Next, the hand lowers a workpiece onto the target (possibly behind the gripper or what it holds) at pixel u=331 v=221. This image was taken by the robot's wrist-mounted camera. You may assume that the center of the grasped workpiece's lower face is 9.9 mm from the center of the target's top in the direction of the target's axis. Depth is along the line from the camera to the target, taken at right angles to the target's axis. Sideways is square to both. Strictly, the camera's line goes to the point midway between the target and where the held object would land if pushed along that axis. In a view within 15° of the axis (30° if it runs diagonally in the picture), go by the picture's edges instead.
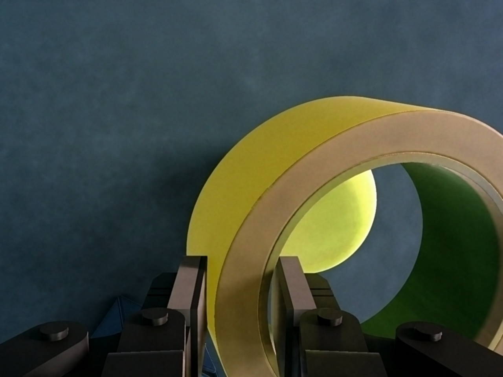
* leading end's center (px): (329, 238)
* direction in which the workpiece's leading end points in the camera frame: [-0.25, -0.23, 0.94]
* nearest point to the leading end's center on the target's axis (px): (342, 229)
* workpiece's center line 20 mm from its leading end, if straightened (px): (355, 259)
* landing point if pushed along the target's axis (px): (318, 230)
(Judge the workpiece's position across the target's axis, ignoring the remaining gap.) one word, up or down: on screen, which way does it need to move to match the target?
up
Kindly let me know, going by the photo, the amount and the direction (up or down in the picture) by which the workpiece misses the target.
Down, 6 mm
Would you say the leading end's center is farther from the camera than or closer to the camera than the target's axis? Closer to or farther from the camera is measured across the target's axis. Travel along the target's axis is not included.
closer
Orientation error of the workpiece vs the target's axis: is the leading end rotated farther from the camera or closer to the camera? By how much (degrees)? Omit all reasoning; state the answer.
3° farther
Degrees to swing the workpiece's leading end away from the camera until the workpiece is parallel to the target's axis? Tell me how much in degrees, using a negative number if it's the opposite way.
-3
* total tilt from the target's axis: 3°
